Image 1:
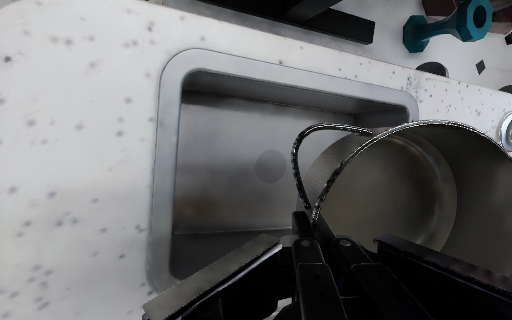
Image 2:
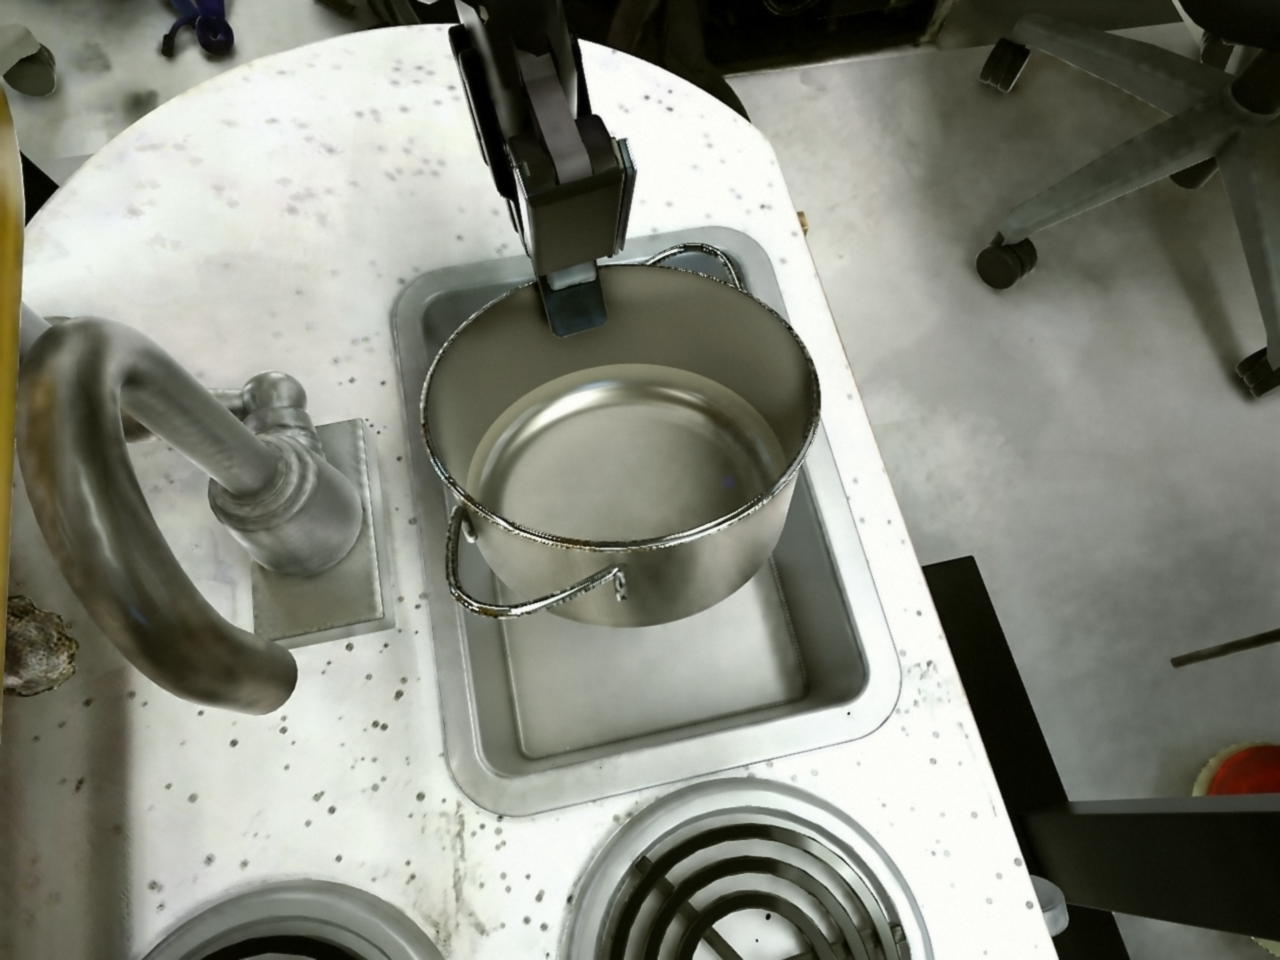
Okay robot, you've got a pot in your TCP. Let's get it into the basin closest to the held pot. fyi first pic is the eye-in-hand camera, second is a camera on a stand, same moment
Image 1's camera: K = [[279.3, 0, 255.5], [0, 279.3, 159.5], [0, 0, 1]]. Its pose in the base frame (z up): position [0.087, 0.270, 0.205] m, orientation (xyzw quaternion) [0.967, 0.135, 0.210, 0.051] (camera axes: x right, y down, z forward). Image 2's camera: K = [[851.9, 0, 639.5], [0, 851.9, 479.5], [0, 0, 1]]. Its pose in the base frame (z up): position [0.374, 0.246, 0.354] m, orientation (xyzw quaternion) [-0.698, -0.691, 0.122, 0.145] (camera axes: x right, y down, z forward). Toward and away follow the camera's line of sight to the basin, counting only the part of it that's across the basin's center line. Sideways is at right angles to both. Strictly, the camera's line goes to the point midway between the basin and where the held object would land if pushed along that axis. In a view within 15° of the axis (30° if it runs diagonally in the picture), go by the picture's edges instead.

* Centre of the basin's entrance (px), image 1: x=307, y=184
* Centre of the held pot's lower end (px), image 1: x=368, y=204
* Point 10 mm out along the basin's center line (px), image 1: x=313, y=186
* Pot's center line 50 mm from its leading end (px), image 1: x=410, y=229
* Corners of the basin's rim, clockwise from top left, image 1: x=182, y=67, x=411, y=107, x=385, y=257, x=167, y=286
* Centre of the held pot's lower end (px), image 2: x=628, y=501
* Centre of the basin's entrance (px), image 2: x=625, y=480
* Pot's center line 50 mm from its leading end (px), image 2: x=621, y=410
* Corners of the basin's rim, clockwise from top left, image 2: x=414, y=297, x=735, y=245, x=875, y=697, x=482, y=785
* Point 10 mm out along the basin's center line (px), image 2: x=625, y=472
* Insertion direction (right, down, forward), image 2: [-0.03, 0.37, 0.93]
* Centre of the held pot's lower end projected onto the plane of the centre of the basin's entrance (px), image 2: x=626, y=538
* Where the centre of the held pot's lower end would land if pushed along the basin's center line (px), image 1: x=330, y=189
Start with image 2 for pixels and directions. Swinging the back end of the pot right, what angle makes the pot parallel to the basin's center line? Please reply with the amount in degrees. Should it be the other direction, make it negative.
4.6
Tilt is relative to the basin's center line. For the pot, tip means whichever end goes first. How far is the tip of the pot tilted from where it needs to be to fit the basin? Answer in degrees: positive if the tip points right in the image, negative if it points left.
+4.6°
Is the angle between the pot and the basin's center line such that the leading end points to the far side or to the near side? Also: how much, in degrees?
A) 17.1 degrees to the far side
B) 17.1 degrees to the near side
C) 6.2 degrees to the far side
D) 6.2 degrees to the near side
B
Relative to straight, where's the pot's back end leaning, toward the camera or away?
It's leaning away from the camera.
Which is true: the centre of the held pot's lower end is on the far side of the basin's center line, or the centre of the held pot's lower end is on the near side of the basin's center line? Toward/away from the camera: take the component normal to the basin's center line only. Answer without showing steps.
Near side
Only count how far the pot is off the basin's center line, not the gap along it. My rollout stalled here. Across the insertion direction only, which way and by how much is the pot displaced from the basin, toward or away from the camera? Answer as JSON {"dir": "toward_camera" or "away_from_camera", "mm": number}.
{"dir": "toward_camera", "mm": 26.7}
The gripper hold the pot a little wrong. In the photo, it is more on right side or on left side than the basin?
Right side
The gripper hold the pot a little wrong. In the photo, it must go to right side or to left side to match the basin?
Left side
